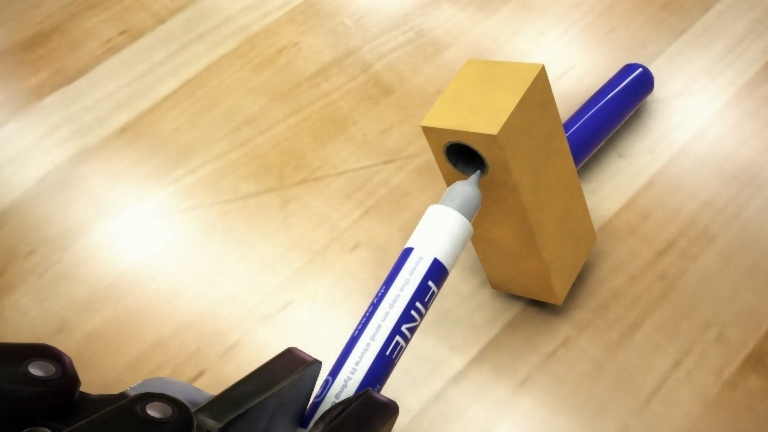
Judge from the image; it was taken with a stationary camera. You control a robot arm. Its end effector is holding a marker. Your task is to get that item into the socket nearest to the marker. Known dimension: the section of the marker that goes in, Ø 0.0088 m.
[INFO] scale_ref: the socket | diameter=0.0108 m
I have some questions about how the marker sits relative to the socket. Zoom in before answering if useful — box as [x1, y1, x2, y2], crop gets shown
[380, 100, 590, 310]
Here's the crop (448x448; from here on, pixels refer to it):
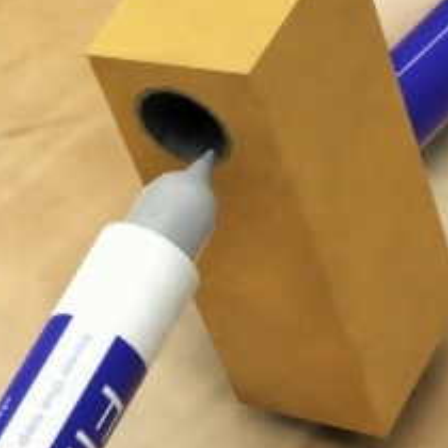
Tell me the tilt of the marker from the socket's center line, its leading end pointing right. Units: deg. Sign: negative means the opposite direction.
-3
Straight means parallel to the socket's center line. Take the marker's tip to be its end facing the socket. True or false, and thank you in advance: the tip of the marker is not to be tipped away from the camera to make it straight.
False
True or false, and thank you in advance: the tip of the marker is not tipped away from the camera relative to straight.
True
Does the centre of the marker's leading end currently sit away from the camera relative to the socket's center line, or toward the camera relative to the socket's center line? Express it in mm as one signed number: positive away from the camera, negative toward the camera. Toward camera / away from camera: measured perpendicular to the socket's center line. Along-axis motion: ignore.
-1.6
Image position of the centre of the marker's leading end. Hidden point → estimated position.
(212, 152)
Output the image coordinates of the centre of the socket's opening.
(182, 127)
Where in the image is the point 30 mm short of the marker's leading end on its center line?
(82, 371)
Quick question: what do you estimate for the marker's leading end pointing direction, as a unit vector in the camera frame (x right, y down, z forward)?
[0.49, -0.77, 0.40]
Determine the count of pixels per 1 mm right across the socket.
9.0
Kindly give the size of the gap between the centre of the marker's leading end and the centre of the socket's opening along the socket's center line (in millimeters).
1.7 mm
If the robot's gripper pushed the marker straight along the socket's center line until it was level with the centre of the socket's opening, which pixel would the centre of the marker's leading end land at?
(219, 141)
